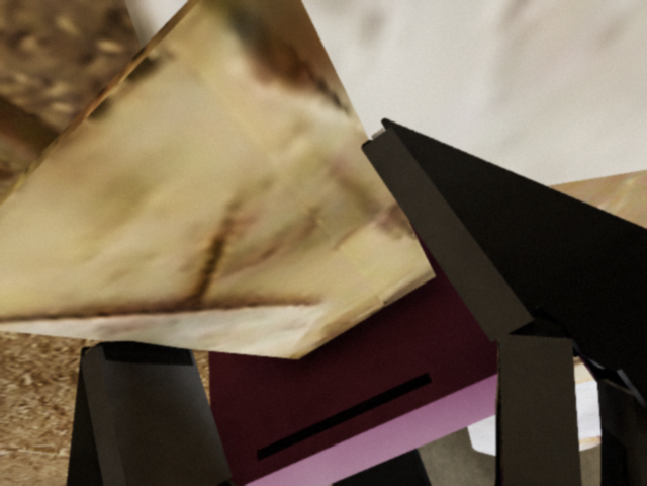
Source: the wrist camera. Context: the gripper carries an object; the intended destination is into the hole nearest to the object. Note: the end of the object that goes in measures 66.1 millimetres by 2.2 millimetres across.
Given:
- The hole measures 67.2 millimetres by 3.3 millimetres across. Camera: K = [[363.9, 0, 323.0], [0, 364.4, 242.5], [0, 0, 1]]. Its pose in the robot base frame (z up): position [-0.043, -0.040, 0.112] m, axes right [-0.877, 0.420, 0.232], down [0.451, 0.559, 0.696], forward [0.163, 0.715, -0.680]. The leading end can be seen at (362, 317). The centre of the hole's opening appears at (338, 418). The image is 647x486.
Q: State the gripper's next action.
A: Tilt the object's back end 12° up in the image, pivoting on its leading end. Twist it 2° clockwise, as seen from its back end. Shift the object 12.4 mm left and 32.4 mm down in the image. Then push it straight in.

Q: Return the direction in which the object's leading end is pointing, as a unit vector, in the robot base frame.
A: [-0.13, 0.97, -0.19]

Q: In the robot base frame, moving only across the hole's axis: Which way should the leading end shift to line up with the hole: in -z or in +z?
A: +z

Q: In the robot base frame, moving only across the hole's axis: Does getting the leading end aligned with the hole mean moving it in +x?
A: Yes

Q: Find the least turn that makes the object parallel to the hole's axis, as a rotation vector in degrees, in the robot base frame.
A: [11, 1, -5]

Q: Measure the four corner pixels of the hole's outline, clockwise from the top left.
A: (256, 450), (427, 371), (432, 381), (257, 461)

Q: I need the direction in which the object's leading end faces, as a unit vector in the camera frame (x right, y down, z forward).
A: [0.48, 0.36, 0.80]

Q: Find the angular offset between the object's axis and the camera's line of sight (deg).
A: 25°

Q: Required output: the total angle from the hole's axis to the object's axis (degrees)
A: 12°
